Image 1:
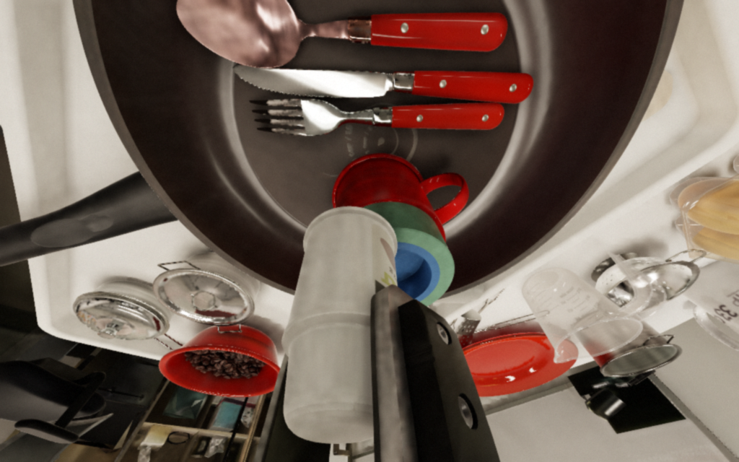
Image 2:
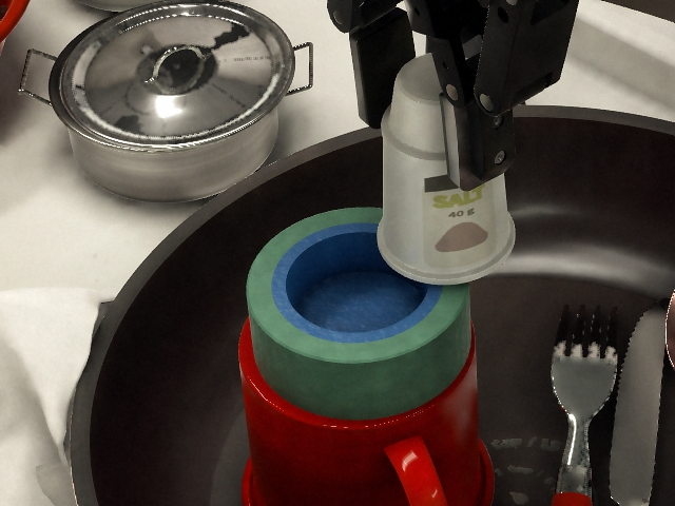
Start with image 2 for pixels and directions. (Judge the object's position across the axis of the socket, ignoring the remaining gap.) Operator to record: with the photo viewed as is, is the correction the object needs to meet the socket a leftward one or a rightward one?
Leftward

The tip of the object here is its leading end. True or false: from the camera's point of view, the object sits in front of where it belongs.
False
